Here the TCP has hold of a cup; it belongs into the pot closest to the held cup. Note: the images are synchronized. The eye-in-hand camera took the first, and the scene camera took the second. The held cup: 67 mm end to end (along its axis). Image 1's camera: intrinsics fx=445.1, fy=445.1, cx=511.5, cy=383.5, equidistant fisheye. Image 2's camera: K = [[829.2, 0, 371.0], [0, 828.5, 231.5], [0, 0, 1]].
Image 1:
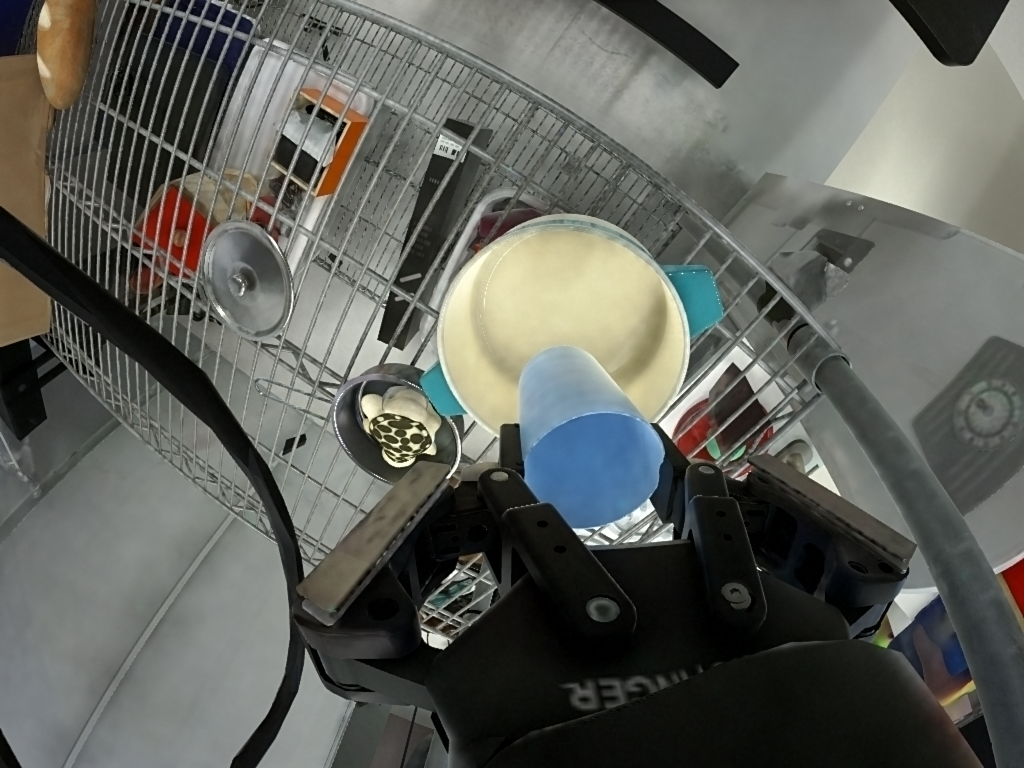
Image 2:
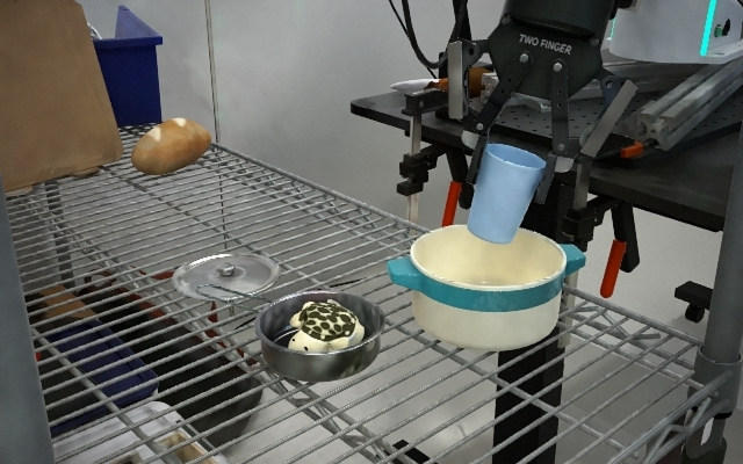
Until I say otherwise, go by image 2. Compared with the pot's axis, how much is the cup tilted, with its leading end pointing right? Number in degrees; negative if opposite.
-14
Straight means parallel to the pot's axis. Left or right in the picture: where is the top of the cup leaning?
Right
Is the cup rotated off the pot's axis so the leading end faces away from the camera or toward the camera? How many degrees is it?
2° toward
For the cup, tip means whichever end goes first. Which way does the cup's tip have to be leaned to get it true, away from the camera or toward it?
Away
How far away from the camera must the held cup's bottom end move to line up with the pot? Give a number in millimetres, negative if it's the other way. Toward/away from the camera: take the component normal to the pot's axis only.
5.1
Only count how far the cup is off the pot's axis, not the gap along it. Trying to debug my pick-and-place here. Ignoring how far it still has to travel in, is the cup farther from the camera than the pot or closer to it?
Closer
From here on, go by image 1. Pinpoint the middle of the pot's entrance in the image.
(561, 355)
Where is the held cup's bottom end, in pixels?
(560, 383)
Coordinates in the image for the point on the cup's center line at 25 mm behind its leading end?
(571, 412)
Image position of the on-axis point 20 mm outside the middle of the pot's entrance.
(558, 375)
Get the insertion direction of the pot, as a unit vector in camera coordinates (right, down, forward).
[0.17, -0.50, 0.85]
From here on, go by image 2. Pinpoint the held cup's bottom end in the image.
(489, 234)
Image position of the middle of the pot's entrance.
(487, 252)
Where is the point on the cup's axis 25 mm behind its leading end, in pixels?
(499, 205)
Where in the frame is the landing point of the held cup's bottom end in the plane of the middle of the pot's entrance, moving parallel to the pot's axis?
(488, 255)
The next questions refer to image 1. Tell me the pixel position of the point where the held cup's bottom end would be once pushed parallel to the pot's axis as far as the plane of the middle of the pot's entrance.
(563, 364)
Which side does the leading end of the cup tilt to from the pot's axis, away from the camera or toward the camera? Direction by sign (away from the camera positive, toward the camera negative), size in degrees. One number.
5
